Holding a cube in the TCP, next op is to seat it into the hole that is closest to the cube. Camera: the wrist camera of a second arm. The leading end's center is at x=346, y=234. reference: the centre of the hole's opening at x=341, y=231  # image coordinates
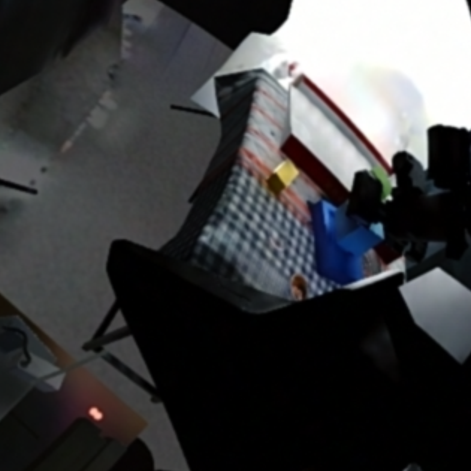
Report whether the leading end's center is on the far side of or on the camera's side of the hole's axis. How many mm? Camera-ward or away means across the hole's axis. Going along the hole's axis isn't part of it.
Hard to tell from this view: somewhere between 5.0 mm to the camera's side and 18.0 mm to the far side. I'd look again from closer, or from another side.

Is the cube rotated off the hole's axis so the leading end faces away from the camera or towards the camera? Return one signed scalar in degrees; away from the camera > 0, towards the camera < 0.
2

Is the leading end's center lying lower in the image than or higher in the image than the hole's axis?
lower

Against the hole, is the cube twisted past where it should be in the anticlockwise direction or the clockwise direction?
clockwise

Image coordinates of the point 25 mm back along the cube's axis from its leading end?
x=356, y=226

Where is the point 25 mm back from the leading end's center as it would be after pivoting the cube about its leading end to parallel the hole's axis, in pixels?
x=357, y=226

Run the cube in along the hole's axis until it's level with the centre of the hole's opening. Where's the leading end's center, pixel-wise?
x=343, y=236

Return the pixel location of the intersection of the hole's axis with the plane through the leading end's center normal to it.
x=344, y=229
